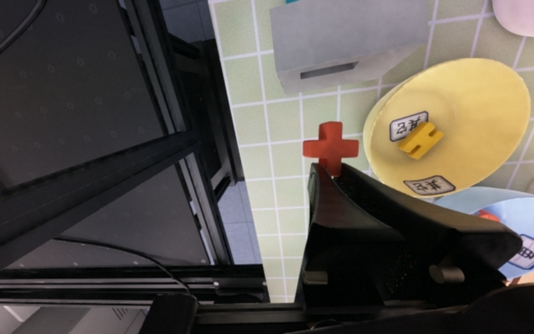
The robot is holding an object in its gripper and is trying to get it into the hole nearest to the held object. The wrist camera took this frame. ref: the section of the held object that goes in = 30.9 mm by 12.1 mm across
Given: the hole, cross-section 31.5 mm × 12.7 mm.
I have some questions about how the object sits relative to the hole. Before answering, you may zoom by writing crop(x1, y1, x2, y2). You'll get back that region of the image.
crop(220, 10, 400, 190)
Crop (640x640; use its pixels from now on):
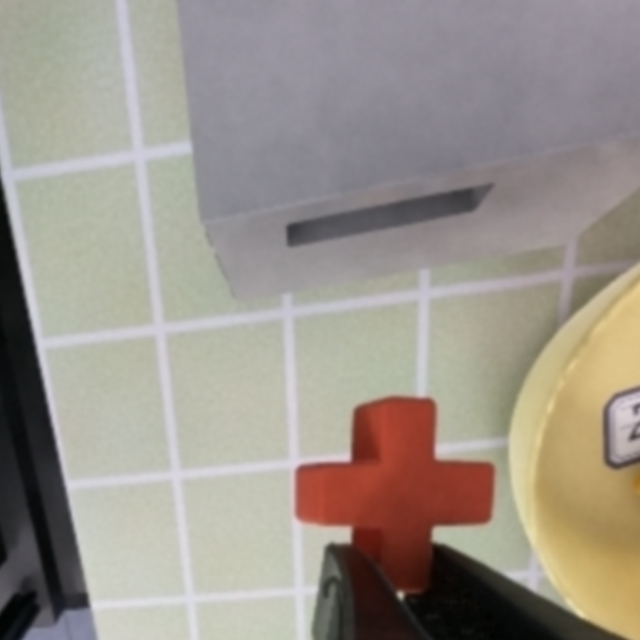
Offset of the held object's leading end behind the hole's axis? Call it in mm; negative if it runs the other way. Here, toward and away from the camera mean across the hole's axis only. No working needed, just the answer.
0.5
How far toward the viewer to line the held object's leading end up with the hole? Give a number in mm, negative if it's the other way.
0.5
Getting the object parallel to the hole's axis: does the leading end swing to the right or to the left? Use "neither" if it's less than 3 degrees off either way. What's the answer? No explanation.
Left
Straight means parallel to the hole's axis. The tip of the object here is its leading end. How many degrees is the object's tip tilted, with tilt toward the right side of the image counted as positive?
5°
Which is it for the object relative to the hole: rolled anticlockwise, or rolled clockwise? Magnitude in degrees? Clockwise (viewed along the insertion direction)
22 degrees clockwise
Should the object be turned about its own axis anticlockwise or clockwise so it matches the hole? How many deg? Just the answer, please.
22 degrees anticlockwise
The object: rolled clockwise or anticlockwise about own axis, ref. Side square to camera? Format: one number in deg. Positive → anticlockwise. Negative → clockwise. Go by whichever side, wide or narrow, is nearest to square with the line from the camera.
-29
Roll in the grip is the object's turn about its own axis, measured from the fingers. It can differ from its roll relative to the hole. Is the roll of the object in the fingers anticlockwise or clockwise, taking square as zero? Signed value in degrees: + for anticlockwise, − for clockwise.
-8
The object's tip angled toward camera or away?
away
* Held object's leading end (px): (393, 400)
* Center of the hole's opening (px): (382, 217)
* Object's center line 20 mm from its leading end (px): (389, 514)
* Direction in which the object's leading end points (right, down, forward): [-0.02, -0.99, -0.12]
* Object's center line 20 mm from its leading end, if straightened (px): (400, 513)
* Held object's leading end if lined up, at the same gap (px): (394, 399)
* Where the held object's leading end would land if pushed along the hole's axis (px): (381, 219)
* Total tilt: 6 degrees
